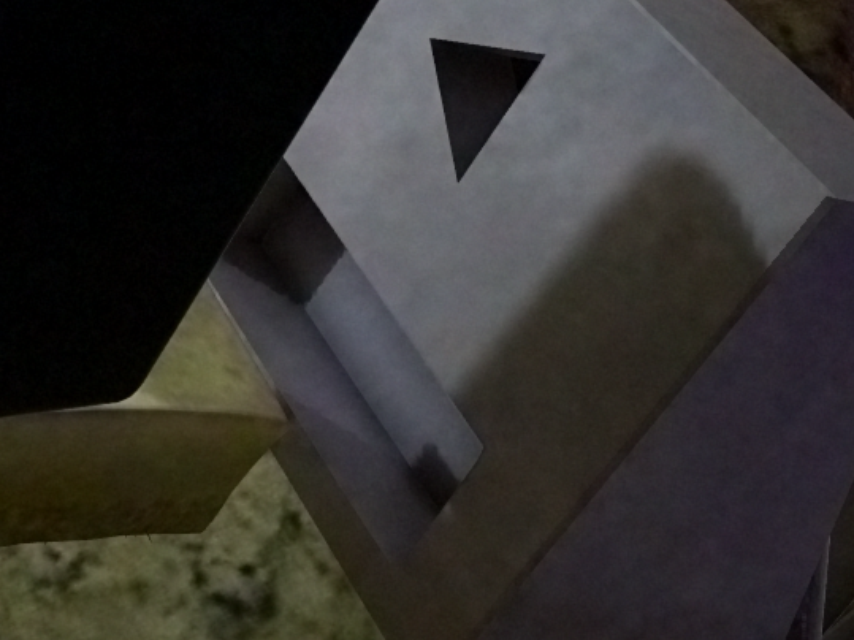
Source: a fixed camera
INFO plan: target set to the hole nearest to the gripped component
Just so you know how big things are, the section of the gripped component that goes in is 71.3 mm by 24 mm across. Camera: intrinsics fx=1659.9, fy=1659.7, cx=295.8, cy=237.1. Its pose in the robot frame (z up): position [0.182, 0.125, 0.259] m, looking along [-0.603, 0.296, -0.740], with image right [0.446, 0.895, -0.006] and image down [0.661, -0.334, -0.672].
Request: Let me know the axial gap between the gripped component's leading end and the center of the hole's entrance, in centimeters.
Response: 3.4
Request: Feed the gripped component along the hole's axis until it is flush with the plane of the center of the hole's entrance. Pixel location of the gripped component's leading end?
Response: (332, 299)
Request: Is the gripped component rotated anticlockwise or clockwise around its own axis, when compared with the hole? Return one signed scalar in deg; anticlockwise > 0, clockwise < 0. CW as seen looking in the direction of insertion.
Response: -1
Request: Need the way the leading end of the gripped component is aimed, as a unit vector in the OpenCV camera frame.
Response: [0.76, 0.07, 0.65]
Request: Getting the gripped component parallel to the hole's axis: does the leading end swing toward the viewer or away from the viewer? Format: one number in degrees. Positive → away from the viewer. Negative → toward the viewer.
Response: 0
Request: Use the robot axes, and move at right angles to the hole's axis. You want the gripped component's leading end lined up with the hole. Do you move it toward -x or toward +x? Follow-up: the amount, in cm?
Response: 0.1 cm +x
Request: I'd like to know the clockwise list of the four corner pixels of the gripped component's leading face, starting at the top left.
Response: (82, 62), (300, 412), (213, 538), (19, 181)
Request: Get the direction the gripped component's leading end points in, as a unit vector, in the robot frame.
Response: [-0.01, 0.85, -0.53]
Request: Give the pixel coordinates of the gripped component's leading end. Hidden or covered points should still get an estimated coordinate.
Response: (144, 283)
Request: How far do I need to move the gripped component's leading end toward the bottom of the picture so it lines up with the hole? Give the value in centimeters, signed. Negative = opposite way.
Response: 0.4
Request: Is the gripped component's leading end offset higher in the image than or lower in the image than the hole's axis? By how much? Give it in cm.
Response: 0.4 cm higher
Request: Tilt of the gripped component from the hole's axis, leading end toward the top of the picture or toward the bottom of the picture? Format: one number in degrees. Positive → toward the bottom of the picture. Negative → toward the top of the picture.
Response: -1
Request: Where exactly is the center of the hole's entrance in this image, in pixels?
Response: (318, 328)
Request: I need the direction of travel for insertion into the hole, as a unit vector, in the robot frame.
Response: [0.00, 0.84, -0.55]
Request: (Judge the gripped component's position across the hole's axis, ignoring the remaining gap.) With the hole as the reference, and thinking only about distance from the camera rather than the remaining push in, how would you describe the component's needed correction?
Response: Further from the camera
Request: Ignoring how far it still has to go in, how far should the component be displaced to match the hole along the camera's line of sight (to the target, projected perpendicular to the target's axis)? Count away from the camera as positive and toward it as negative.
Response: +3 mm
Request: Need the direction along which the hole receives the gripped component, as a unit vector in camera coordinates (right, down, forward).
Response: [0.75, 0.09, 0.65]
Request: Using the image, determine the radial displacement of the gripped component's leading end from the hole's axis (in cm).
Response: 0.5
